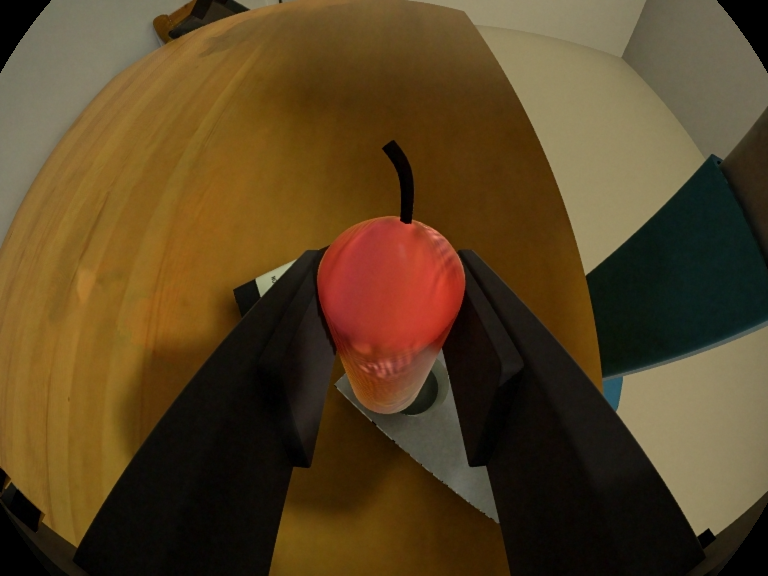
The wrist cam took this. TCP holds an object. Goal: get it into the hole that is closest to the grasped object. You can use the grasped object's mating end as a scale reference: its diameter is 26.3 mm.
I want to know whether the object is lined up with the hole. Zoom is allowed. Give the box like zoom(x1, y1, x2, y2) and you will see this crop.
zoom(220, 220, 480, 480)
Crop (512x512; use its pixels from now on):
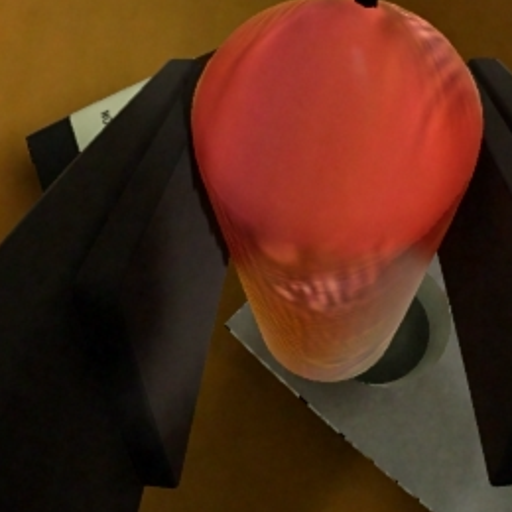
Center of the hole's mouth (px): (386,321)
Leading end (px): (327,316)
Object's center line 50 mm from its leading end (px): (329,205)
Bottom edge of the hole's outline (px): (387,387)
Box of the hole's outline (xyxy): [320, 257, 450, 386]
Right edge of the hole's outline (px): (451,319)
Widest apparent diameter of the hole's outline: 131 px
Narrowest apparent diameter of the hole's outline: 128 px
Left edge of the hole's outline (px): (319,322)
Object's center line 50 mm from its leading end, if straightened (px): (325,276)
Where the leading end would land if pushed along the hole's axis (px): (327,319)
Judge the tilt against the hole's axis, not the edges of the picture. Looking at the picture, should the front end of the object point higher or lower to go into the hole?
higher
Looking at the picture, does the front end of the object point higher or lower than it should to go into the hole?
lower
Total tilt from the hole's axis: 10°
